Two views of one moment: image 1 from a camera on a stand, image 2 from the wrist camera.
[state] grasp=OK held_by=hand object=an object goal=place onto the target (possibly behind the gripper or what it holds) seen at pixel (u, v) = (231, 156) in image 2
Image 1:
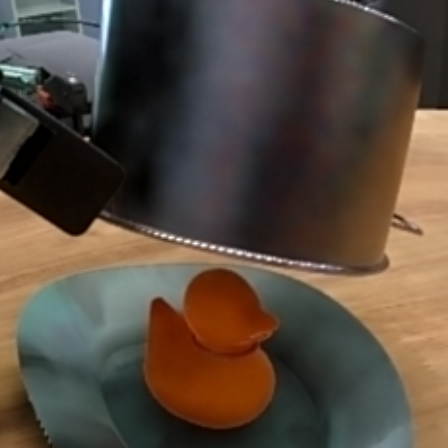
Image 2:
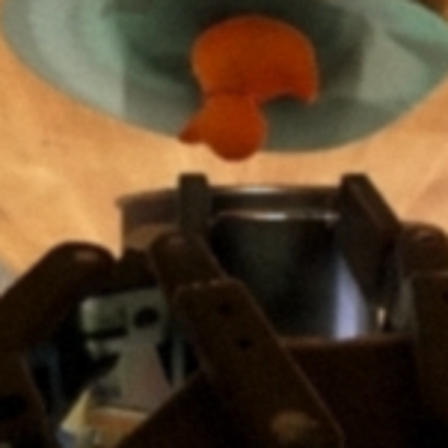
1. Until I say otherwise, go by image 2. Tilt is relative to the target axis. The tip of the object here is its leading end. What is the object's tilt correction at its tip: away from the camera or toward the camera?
The tip needs 14° away from the camera.
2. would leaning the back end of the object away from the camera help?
no
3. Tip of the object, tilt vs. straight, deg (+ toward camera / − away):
14°
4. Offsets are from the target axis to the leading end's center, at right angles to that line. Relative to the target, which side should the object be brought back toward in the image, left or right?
Left
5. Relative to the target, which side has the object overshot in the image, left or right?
Right
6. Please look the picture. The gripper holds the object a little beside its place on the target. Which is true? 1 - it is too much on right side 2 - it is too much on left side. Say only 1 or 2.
1
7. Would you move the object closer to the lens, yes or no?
Yes
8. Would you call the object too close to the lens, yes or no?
No
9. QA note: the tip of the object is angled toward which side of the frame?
Left
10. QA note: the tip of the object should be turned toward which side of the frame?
Right
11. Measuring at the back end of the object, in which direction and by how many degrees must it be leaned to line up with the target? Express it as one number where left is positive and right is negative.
+6°
